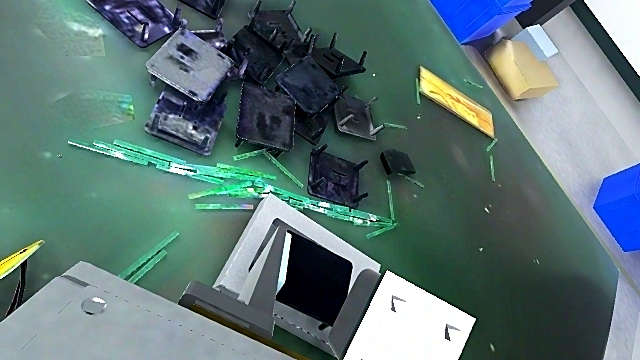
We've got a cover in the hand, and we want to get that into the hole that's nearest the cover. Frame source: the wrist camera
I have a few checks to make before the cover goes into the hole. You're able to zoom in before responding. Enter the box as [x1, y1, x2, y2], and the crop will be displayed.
[170, 120, 410, 360]
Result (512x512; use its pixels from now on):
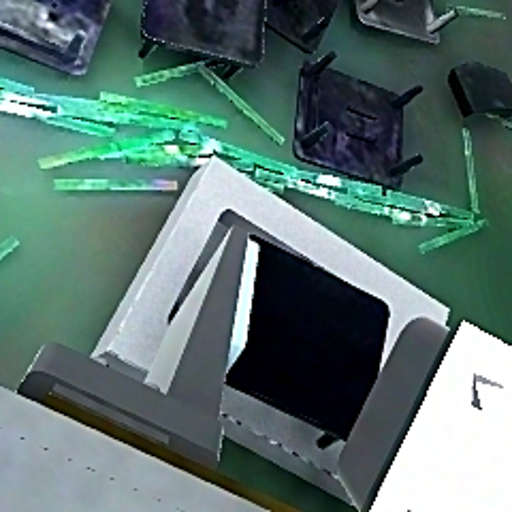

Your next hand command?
Tilt the cover's rear end 15 deg down in the image and 3 deg towards the camera, pivoting on its leading end. Move the cover 14 mm up in the image and 8 mm away from the camera. Then push it straight in.

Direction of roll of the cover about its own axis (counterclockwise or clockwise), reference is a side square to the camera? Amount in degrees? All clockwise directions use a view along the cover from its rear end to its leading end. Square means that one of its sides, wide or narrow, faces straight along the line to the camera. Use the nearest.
23 deg counterclockwise

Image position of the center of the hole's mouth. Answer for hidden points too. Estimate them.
(266, 304)

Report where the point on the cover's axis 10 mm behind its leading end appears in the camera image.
(288, 344)

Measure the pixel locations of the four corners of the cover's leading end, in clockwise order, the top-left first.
(224, 278), (351, 342), (326, 451), (181, 382)

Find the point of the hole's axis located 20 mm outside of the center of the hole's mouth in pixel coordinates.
(301, 288)

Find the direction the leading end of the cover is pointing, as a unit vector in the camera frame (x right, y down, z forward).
[-0.44, 0.62, 0.65]

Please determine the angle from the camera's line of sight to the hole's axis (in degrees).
29

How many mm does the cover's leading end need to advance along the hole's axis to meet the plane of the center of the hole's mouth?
8 mm

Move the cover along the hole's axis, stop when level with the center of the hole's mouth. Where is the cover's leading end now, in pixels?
(258, 365)

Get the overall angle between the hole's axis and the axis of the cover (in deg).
15
